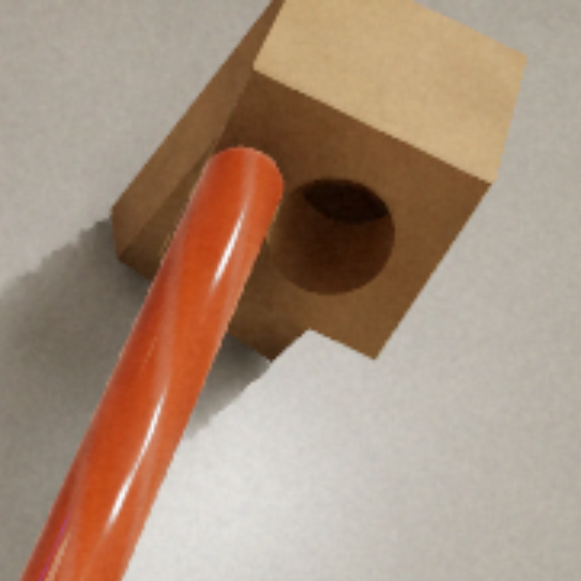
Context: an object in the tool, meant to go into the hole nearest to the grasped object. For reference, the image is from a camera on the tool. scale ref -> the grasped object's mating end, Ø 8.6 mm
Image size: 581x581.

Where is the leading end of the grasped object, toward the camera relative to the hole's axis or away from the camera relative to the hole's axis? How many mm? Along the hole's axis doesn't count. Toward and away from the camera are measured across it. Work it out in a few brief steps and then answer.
Leading end at (243, 180), hole at (330, 237)
Gap along the axis ≈ 5.4 mm
Pushed straight in, it lands at (254, 156)
Its miss has a component of 50.8 px toward the camera
Scale that way ≈ 9.08 px/mm
Offset = 50.8 / 9.08 = 5.6 mm
So: Toward, 5.6 mm

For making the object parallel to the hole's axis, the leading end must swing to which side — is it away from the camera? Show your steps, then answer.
Leading end at (243, 180)
30 mm back along its center line: (155, 384)
If it were straight, that would be at (174, 328)
The difference has a component of 64.1 px away from the camera
At about 9.28 px/mm, that's 64.1 / 9.28 = 6.9 mm
Its rear end leans asin(6.9 / 30) = 13° that way, so its leading end points toward the camera
So: Yes

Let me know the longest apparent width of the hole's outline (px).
127 px

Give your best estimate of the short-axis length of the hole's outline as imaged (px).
116 px

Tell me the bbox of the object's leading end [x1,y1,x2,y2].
[203, 144, 284, 214]

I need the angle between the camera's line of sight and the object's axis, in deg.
41°

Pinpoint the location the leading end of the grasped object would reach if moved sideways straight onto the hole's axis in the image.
(321, 262)
